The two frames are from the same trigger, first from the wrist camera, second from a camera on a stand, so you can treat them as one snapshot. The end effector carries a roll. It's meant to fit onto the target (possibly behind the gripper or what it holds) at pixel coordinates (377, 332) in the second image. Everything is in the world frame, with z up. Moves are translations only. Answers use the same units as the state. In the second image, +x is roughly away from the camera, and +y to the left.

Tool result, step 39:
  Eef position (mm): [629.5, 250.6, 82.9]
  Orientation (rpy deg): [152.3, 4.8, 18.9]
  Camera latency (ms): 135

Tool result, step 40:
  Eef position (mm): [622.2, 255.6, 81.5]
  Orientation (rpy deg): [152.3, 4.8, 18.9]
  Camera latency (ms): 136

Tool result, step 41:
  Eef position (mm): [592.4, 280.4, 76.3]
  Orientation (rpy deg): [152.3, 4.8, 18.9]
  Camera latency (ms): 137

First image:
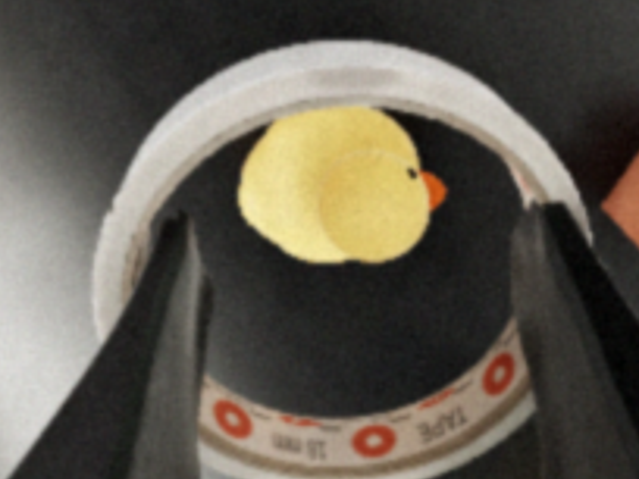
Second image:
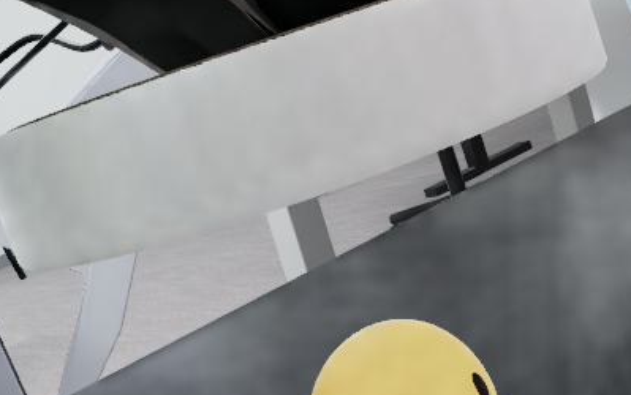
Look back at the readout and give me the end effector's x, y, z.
[592.4, 280.4, 76.3]

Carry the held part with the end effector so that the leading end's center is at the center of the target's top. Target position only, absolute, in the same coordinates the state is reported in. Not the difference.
[581.9, 279.7, 51.0]

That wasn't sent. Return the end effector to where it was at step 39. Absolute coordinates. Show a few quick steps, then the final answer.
Now at [592.4, 280.4, 76.3]
Move by [37.1, -29.8, 6.6]
x: 592.4 + 37.1 = 629.5
y: 280.4 - 29.8 = 250.6
z: 76.3 + 6.6 = 82.9
Answer: [629.5, 250.6, 82.9]
